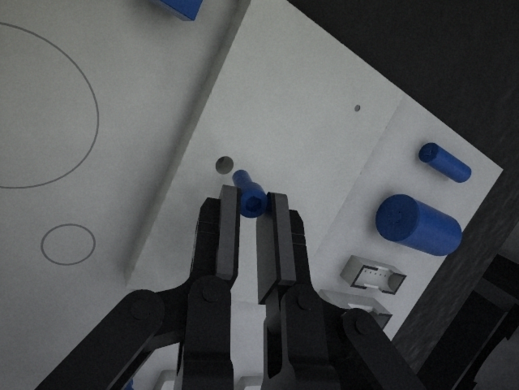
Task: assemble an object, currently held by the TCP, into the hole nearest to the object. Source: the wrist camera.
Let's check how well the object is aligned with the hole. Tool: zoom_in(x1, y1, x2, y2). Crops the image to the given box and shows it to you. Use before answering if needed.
zoom_in(210, 130, 320, 240)
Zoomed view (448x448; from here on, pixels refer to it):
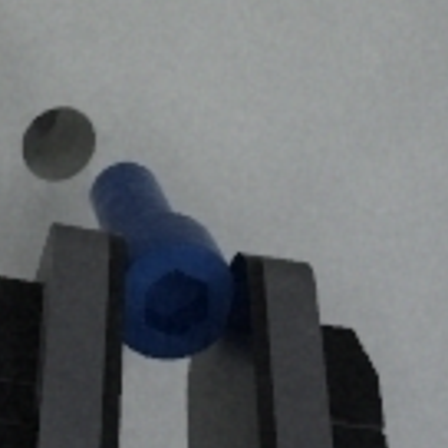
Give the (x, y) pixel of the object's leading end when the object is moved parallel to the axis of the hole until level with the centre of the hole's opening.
(83, 154)
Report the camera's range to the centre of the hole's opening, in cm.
16.3 cm
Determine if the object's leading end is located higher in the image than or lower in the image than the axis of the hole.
lower
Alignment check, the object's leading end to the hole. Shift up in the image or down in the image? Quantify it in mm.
1.7 mm up
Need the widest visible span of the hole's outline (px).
76
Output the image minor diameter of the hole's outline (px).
67
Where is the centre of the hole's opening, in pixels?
(59, 145)
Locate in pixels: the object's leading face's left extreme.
(89, 196)
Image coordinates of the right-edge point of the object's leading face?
(158, 190)
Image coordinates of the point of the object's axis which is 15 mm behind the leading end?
(150, 251)
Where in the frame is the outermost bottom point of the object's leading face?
(124, 225)
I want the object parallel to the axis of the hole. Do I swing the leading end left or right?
left
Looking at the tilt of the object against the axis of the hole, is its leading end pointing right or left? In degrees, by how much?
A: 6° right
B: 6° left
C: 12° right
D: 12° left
C
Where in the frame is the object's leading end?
(123, 193)
